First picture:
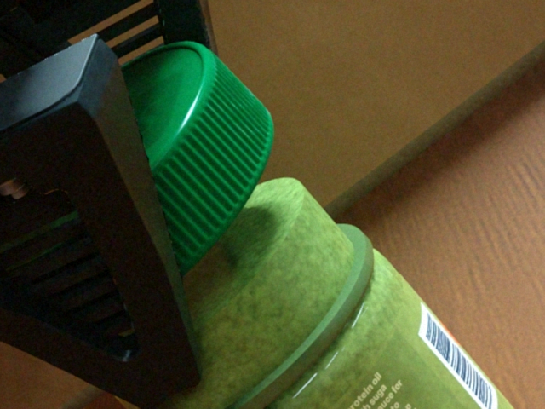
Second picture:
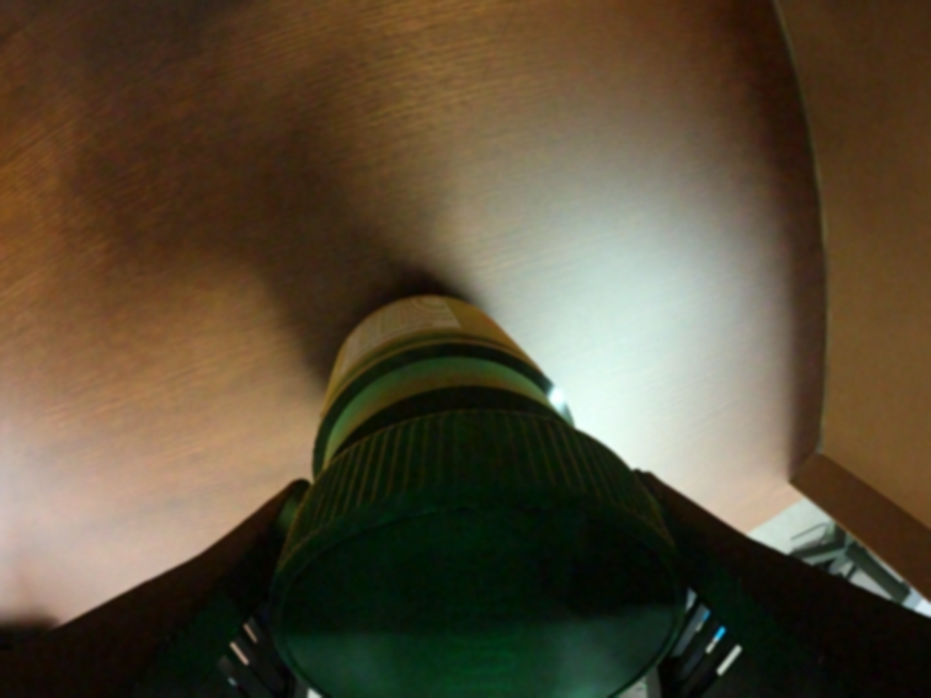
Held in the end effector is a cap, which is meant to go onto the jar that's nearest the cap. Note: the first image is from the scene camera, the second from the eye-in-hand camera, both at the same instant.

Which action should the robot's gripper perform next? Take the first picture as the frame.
Tilt the cap's back end 2.8 deg right and 7.2 deg farther from the camera, pivoting on its leading end. Then guide it straight on.
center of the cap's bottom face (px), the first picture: (149, 218)
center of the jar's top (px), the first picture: (193, 273)
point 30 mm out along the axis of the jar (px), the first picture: (101, 170)
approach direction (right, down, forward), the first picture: [0.62, 0.72, 0.30]
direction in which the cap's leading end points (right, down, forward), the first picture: [0.62, 0.66, 0.42]
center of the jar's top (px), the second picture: (461, 518)
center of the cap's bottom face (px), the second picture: (475, 570)
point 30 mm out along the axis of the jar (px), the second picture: (490, 627)
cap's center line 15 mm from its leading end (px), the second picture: (480, 634)
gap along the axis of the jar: 15.4 mm
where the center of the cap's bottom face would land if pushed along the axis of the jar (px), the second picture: (462, 521)
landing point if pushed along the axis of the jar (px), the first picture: (196, 270)
